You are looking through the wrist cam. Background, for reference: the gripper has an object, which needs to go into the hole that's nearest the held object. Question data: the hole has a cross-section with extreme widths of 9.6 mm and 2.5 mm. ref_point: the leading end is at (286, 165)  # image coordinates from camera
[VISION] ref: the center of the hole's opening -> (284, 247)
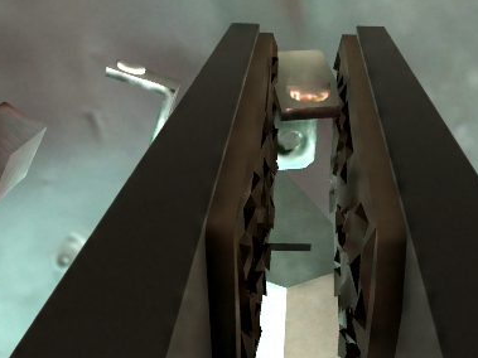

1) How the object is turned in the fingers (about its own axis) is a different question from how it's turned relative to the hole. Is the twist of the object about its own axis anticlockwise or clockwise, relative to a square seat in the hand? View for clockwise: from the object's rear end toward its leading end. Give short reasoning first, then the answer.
Across its leading end, its midline runs from (260, 167) to (312, 163)
Square in the fingers, that would run from (260, 163) to (312, 167)
So it's rolled about 13° anticlockwise
So: anticlockwise
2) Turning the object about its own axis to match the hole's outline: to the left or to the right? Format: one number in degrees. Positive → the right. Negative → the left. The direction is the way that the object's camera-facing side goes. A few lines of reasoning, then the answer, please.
Across its leading end, its midline runs from (260, 167) to (312, 163)
Matched to the hole, that would run from (260, 164) to (312, 166)
So it's rolled about 9° to the right
So: -9
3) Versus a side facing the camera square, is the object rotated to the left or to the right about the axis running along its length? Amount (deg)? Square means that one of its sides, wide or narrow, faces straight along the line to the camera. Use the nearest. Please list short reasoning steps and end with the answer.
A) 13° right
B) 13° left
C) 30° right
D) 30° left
Across its leading end, its midline runs from (260, 167) to (312, 163)
Square to the camera, that would run from (260, 163) to (312, 167)
So it's rolled about 13° to the right
So: A
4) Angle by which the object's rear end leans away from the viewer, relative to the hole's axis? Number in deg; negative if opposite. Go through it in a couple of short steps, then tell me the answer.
If it were straight, the object would be seen about 68° from end-on
It's seen about 49° from end-on
Its rear end leans 68 - 49 = 19° toward the viewer, so its leading end points away from the viewer
So: -19
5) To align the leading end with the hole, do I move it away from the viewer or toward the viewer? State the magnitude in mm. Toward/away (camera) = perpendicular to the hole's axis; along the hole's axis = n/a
toward, 3.4 mm
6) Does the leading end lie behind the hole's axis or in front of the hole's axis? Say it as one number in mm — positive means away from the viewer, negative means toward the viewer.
3.4
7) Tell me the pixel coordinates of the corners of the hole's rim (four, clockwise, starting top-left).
(256, 242), (311, 243), (312, 251), (256, 250)
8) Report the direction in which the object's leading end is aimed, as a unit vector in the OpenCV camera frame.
[-0.06, 0.80, 0.59]
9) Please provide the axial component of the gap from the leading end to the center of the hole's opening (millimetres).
13.9 mm
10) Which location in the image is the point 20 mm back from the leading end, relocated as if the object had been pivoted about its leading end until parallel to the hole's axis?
(291, 50)
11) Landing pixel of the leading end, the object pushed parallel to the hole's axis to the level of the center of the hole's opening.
(283, 237)
